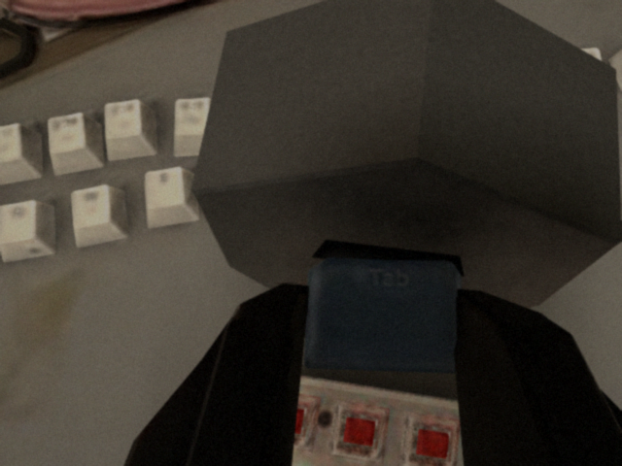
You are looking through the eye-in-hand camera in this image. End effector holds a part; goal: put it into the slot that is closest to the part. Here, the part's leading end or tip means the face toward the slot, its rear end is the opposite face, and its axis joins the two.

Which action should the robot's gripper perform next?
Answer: Tilt the part's rear end 6° left, pivoting on its leading end. Shift the part 6.5 mm to the far side. Then push it straight in.
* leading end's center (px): (386, 262)
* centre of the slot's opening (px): (389, 257)
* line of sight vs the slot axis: 71°
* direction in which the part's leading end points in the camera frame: [0.04, -0.93, 0.36]
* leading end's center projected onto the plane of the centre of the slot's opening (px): (388, 245)
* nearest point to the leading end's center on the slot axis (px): (387, 274)
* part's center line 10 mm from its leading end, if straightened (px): (380, 318)
